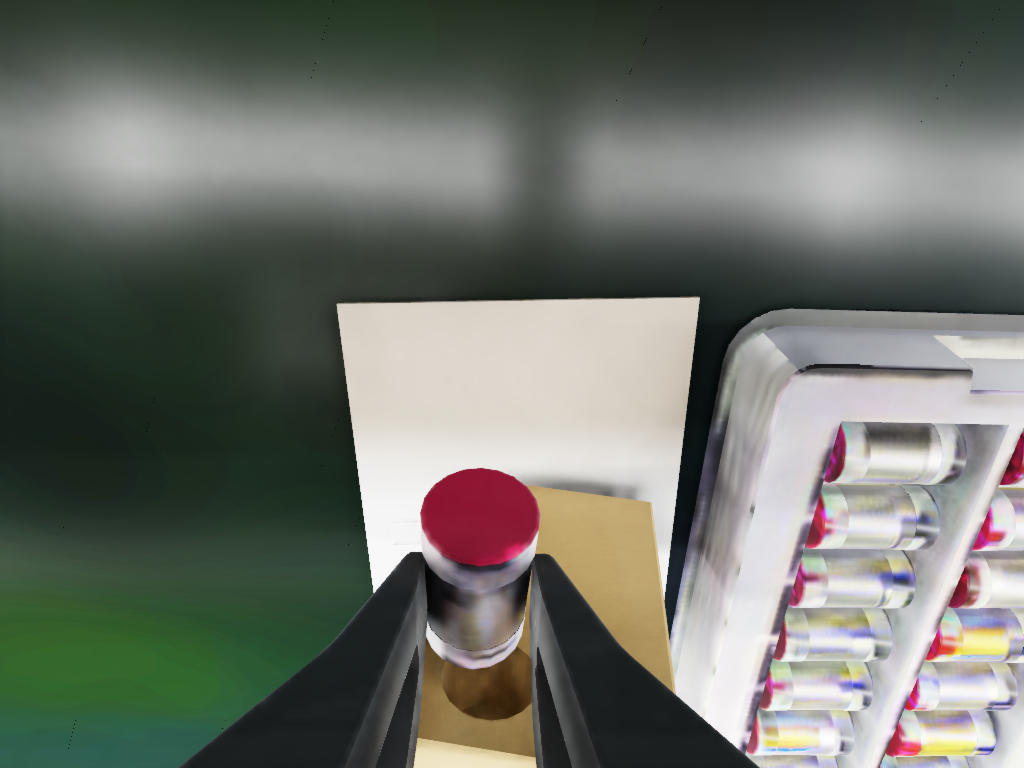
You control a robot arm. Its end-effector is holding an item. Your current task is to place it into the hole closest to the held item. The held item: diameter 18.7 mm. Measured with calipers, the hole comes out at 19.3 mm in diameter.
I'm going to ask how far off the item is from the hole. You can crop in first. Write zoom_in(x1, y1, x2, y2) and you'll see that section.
zoom_in(250, 320, 680, 750)
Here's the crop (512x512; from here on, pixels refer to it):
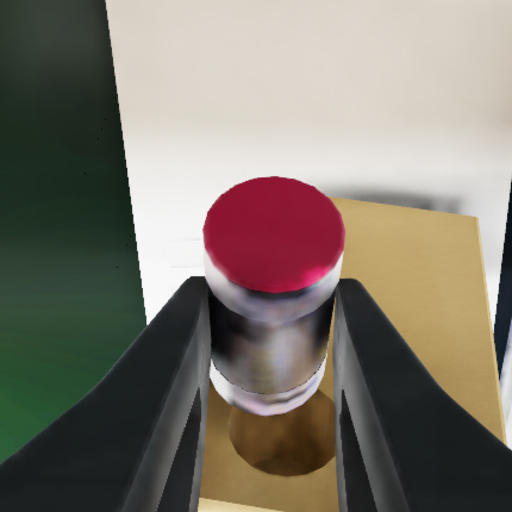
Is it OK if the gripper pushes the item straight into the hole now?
No. Swing the item's tail end 16° away from the camera, pivoting on its leading end. Move the item 0.41 cm right. Then push it straight in.
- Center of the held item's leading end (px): x=266, y=359
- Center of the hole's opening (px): x=286, y=425
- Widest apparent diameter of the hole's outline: 116 px
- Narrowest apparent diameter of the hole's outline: 96 px
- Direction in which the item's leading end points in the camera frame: [-0.07, 0.75, 0.66]
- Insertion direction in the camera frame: [-0.08, 0.90, 0.43]
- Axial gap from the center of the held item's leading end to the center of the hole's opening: 1.43 cm
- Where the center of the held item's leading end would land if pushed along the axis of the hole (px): x=261, y=422
